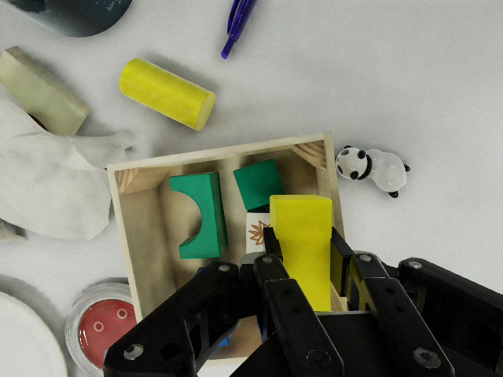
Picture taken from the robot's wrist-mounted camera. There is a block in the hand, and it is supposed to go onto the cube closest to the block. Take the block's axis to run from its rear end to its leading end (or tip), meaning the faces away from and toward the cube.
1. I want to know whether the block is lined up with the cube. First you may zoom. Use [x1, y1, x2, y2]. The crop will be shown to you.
[210, 140, 390, 320]
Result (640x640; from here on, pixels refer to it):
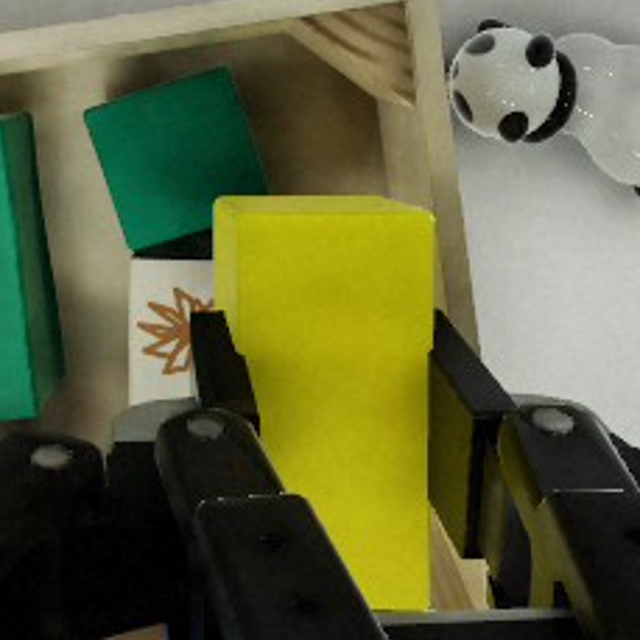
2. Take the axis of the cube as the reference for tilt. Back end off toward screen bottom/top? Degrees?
Toward screen top, 3°
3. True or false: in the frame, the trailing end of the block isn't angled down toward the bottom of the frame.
True
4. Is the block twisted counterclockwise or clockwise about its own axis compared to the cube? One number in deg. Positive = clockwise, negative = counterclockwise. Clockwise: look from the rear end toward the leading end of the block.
-1
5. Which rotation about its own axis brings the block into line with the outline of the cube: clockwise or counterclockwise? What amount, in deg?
clockwise, 1°
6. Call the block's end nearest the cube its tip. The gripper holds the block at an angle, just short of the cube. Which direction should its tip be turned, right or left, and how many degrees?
Right, 6 degrees
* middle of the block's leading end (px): [298, 367]
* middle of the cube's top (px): [207, 337]
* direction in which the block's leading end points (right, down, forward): [-0.02, -0.06, 1.00]
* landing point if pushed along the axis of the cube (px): [292, 340]
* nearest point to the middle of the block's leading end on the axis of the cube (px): [204, 365]
